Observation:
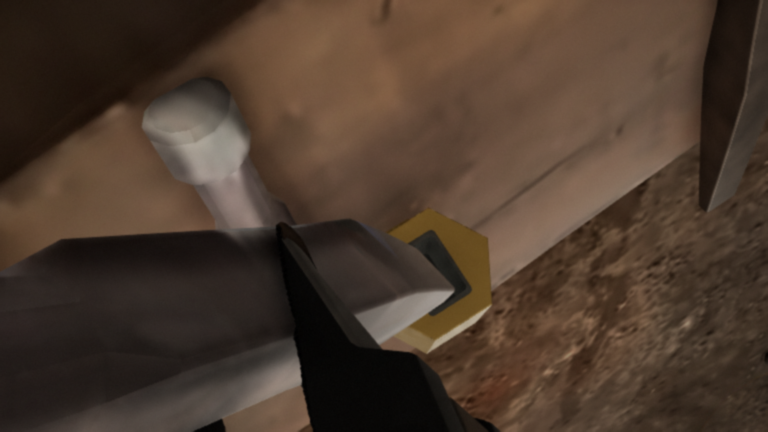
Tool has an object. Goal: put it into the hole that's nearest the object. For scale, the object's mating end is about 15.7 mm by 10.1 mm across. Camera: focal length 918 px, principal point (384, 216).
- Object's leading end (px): (428, 275)
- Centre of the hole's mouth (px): (431, 272)
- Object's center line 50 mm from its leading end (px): (386, 285)
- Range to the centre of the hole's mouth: 23.8 cm
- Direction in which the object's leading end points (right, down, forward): [0.22, 0.02, 0.98]

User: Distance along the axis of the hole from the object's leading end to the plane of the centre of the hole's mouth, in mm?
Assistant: Hard to tell from nearly end-on: roughly 0 to 19 mm. A side view would settle it.
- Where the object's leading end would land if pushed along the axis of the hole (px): (427, 278)
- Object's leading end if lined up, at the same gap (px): (433, 269)
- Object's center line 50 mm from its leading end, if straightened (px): (443, 233)

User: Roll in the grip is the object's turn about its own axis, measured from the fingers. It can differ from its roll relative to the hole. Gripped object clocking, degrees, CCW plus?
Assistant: +10°

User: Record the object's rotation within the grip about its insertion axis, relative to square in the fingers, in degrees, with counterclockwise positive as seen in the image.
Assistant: +10°

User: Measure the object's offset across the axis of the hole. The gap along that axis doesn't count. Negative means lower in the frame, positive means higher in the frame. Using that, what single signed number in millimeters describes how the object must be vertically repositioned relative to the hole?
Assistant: +1.6 mm

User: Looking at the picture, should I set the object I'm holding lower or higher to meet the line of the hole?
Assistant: higher

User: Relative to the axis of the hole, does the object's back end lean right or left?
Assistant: Left

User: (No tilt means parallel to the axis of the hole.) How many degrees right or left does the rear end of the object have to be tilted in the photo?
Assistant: 13° right.

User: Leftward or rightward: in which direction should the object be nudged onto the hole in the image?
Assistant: Rightward

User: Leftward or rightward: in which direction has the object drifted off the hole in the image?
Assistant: Leftward

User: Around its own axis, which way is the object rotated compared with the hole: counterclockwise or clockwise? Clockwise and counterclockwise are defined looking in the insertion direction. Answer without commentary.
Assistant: Counterclockwise

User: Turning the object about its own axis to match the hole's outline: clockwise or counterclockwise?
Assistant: Clockwise

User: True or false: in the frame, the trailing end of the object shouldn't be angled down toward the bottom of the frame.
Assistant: True

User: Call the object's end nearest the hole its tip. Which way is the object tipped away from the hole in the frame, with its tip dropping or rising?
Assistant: rising
